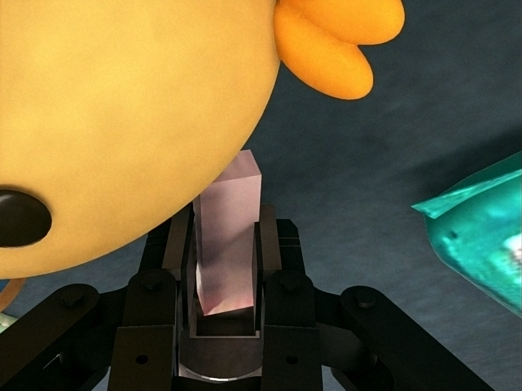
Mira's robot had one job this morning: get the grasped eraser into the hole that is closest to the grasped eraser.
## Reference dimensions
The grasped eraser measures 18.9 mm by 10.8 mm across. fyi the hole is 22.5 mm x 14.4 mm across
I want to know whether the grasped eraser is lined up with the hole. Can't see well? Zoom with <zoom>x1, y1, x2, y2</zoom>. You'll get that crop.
<zoom>100, 150, 310, 360</zoom>
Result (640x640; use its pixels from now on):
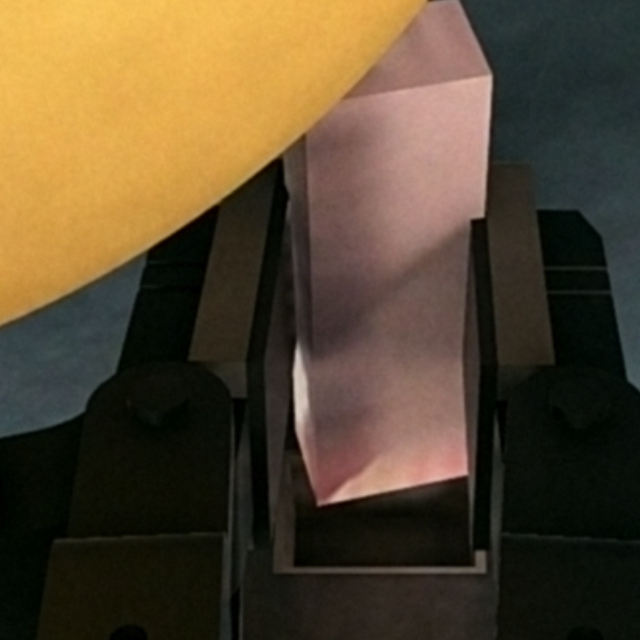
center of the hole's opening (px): (380, 510)
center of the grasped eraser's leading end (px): (383, 454)
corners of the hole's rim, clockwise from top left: (288, 455), (474, 455), (475, 567), (281, 567)
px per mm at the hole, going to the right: 8.5
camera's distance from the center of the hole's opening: 21.0 cm
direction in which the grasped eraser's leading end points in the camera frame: [-0.05, 0.69, 0.72]
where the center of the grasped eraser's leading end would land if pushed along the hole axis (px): (383, 465)
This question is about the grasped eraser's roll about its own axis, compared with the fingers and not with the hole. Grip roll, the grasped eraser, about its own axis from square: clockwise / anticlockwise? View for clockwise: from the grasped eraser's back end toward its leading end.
anticlockwise
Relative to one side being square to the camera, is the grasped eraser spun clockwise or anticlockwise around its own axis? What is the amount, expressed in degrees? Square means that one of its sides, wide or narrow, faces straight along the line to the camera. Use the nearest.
anticlockwise, 16 degrees
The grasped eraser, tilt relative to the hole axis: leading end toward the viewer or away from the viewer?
toward
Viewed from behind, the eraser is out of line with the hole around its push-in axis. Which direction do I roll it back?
Clockwise
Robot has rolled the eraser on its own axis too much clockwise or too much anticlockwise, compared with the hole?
anticlockwise
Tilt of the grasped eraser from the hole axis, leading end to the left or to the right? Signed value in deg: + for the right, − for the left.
-1
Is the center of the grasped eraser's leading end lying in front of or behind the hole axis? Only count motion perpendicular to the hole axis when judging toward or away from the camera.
behind
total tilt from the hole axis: 5 degrees
